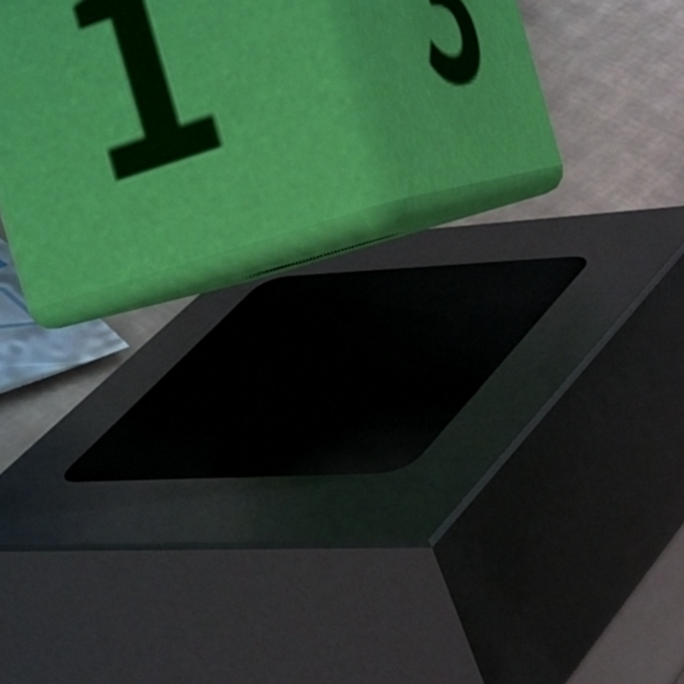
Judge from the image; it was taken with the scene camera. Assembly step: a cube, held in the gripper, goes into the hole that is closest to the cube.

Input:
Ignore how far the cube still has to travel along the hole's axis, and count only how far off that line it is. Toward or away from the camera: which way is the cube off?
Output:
Toward the camera

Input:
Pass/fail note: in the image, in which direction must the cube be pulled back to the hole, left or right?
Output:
Left

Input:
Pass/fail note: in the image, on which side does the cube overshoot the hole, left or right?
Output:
Right

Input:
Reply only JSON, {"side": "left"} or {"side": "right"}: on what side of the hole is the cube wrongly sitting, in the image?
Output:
{"side": "right"}

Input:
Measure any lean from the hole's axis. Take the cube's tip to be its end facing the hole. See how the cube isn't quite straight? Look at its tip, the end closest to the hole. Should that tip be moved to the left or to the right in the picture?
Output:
Right

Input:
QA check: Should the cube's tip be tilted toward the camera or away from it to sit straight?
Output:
The tip should be tilted 21° away from the camera.

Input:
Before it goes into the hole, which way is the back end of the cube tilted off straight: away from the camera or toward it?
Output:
The back end is tilted 21° away from the camera.
